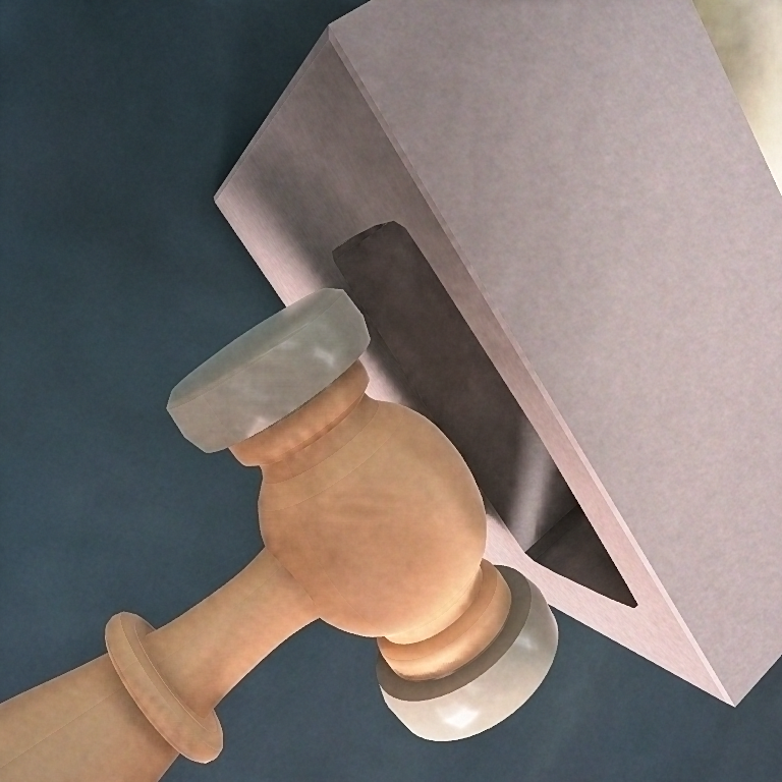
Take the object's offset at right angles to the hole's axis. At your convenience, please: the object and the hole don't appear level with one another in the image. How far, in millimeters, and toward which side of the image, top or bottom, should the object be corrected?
Toward the top, 1.1 mm
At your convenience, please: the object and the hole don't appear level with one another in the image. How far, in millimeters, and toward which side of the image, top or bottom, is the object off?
Toward the bottom, 1.1 mm
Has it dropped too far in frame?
Yes
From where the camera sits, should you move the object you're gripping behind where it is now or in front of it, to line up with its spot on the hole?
In front
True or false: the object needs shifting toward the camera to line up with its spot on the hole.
True
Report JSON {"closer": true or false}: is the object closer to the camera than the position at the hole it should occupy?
{"closer": false}
